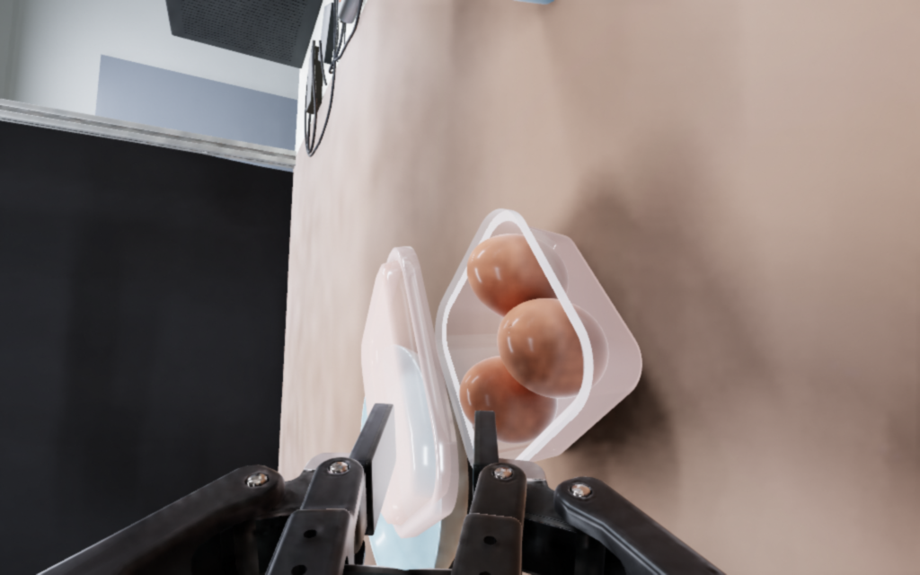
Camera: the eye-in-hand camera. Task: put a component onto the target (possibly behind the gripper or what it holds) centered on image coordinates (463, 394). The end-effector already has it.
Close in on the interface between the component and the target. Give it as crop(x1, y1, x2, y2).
crop(170, 145, 600, 575)
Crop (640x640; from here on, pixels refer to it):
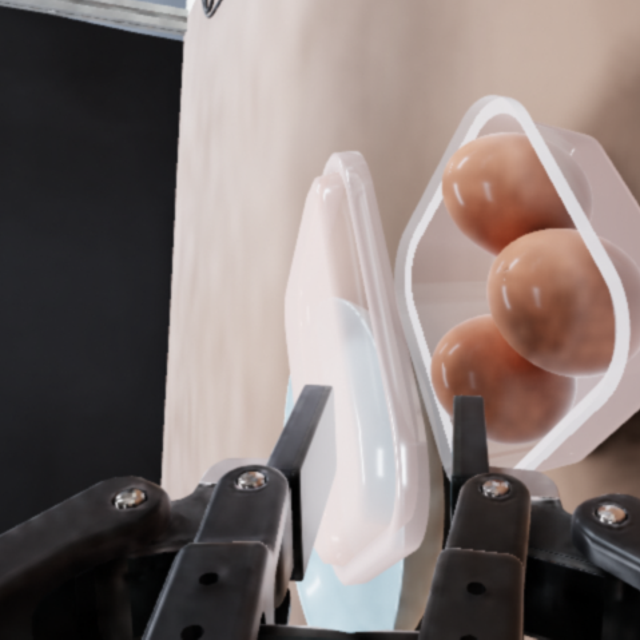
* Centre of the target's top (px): (437, 371)
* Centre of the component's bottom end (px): (355, 369)
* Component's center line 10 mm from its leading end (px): (320, 373)
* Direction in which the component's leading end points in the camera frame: [0.94, -0.03, 0.34]
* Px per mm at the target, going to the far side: 1.5
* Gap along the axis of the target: 26 mm
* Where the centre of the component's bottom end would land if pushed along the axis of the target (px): (436, 366)
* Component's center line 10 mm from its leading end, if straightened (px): (321, 371)
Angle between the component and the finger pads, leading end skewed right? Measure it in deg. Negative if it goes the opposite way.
68.3
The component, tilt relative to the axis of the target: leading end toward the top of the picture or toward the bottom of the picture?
Up
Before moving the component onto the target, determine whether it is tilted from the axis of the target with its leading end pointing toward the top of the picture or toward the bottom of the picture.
Up
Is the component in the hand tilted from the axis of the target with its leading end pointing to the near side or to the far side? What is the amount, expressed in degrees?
Near side, 7.8°
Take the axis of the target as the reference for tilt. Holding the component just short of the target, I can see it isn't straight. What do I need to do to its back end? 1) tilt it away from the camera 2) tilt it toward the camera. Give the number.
2
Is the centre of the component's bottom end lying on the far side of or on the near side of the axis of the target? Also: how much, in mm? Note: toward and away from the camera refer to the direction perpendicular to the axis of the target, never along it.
0 mm
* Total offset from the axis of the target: 2 mm
